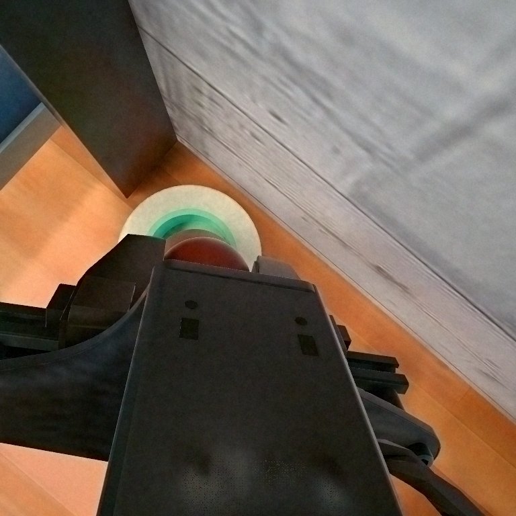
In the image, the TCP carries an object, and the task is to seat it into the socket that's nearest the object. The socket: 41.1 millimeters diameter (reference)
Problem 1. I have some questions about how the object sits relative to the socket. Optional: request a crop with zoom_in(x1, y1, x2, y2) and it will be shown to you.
zoom_in(100, 160, 290, 350)
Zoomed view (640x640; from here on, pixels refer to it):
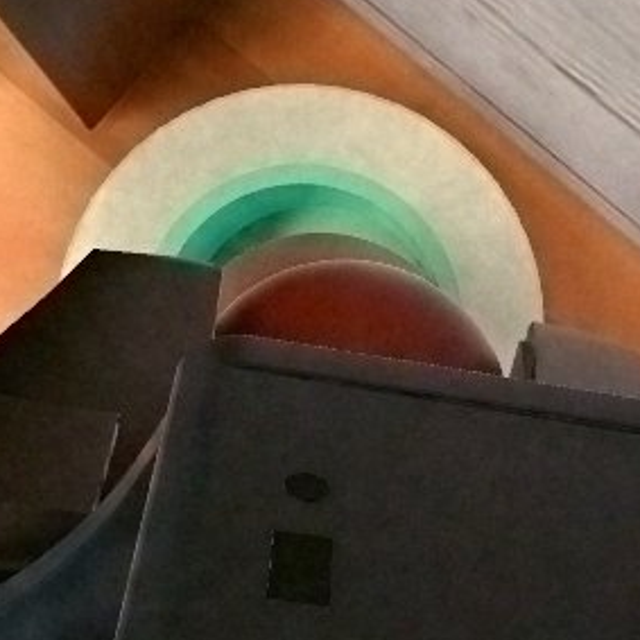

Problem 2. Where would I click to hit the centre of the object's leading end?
[320, 382]

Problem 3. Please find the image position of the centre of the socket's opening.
[301, 323]

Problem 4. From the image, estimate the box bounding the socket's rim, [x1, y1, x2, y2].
[158, 183, 442, 465]

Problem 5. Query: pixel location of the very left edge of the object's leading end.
[167, 383]

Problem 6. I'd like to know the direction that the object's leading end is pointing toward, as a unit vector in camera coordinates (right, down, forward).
[-0.18, -0.04, 0.98]

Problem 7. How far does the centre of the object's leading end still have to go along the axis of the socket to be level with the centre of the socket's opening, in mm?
Unclear when looking along the axis: roughly 4 to 27 mm. A side view would help.

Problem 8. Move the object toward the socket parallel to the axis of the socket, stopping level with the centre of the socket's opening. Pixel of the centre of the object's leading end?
[333, 386]

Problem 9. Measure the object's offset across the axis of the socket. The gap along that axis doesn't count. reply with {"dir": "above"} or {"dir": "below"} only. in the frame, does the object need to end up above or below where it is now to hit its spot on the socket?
{"dir": "above"}

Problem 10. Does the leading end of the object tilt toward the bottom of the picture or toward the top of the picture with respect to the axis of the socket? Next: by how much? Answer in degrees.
Up, 6°
